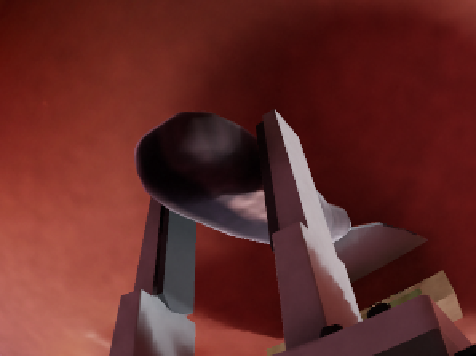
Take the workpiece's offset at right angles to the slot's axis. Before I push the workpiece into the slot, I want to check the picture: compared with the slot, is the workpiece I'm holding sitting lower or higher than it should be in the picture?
higher

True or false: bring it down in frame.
True

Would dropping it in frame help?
Yes

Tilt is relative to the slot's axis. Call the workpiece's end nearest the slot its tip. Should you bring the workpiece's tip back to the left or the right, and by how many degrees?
The left, 8°

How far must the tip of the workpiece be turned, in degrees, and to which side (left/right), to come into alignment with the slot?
8 degrees, left

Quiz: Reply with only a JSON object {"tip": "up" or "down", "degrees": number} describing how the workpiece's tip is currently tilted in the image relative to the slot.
{"tip": "up", "degrees": 17}

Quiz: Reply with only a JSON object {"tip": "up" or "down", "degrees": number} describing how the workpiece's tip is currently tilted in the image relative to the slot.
{"tip": "up", "degrees": 17}

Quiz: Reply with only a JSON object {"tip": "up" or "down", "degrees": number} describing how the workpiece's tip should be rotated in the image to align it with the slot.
{"tip": "down", "degrees": 17}

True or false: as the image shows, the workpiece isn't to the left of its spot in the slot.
True
